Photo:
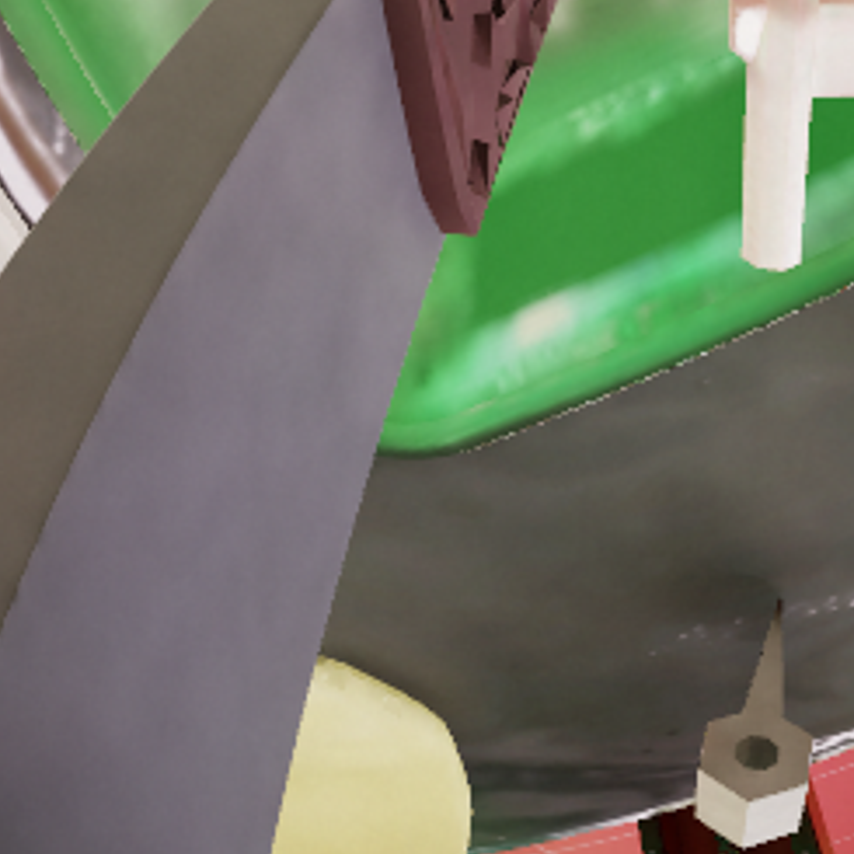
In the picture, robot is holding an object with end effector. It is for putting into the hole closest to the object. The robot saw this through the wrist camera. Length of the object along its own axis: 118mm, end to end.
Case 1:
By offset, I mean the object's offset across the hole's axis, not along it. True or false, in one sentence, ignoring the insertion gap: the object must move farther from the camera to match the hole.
True, it must move farther from the camera.
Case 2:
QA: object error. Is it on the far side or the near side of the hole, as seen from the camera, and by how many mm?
Near side, 5.1 mm
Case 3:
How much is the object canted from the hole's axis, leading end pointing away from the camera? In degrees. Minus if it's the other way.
1
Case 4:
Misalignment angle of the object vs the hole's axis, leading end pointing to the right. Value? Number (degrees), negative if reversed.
1
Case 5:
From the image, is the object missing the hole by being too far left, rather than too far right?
Yes
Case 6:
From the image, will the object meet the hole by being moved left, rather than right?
No
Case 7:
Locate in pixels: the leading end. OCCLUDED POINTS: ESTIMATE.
(770,255)
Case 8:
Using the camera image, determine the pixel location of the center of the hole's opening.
(756,753)
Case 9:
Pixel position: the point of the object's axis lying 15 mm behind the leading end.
(779,135)
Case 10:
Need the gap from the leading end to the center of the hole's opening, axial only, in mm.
117.6 mm
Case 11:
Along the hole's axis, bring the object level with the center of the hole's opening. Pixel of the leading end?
(724,771)
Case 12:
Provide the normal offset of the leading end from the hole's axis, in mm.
7.5 mm
